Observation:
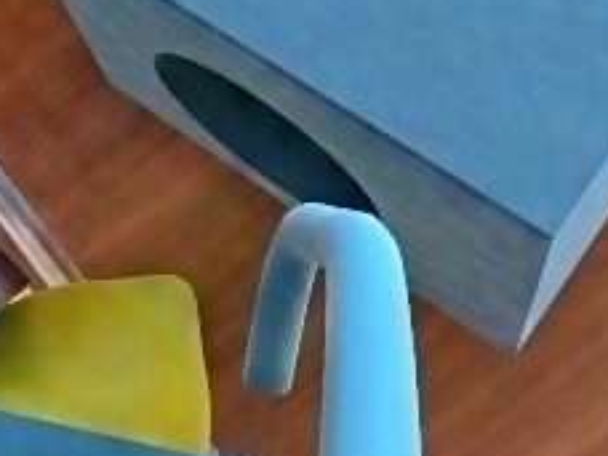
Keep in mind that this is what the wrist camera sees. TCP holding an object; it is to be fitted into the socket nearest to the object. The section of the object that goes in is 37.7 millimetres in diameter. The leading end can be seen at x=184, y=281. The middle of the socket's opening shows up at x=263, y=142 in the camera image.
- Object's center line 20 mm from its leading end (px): x=96, y=395
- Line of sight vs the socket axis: 77 deg
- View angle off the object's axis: 84 deg
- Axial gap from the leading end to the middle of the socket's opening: 22.0 mm
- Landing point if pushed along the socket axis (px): x=275, y=161
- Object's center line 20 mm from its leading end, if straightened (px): x=97, y=396
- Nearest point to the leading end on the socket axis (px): x=170, y=265

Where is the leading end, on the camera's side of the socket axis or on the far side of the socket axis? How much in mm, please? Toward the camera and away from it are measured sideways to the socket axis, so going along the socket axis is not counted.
Far side, 4.8 mm

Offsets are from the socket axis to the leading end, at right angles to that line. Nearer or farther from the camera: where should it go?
nearer

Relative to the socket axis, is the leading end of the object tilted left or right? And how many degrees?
Right, 1 deg
